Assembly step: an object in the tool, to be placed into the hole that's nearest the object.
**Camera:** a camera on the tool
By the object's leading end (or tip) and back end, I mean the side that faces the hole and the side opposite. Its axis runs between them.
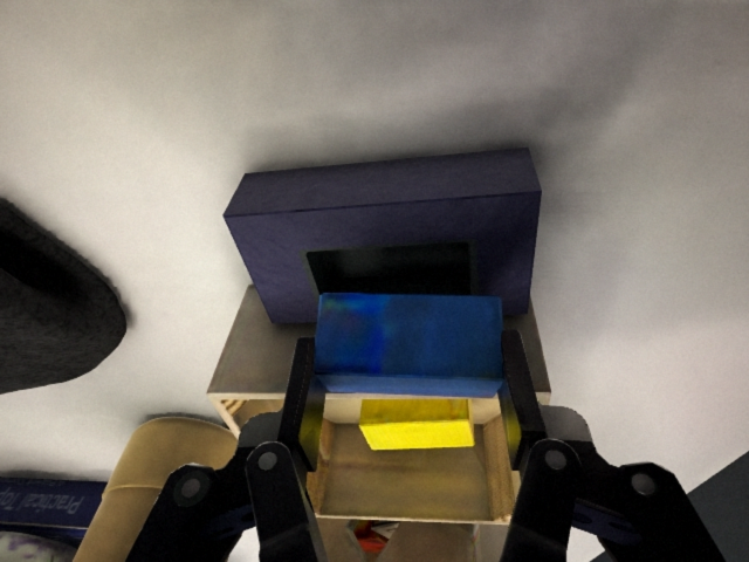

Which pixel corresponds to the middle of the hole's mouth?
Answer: (390,276)

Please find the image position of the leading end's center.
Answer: (410,309)

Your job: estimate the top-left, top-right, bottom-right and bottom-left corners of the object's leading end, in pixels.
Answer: (319,291), (502,294), (490,324), (334,320)

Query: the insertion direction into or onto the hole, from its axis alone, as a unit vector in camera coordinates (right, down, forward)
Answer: [0.08, -0.70, 0.71]

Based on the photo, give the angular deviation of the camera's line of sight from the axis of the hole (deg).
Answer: 43.7°

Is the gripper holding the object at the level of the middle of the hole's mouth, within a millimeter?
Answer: no

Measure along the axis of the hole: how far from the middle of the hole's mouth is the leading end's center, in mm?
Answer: 16.1 mm

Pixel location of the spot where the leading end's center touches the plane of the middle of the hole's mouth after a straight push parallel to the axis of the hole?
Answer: (411,277)

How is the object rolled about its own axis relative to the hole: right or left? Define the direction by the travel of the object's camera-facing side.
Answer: right

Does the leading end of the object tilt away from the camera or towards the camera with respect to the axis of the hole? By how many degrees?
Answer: towards, 21.6°

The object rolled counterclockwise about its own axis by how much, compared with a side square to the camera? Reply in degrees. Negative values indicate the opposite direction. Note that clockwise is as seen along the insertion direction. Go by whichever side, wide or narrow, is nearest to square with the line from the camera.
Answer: 2.1

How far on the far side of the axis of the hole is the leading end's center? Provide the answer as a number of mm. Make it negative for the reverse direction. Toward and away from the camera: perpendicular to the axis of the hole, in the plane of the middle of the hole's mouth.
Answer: -0.1

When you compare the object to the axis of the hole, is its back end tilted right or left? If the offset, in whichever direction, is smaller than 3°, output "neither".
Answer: neither

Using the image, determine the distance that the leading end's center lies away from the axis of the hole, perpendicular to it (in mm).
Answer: 7.9 mm

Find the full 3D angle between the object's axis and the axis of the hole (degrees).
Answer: 21.6°
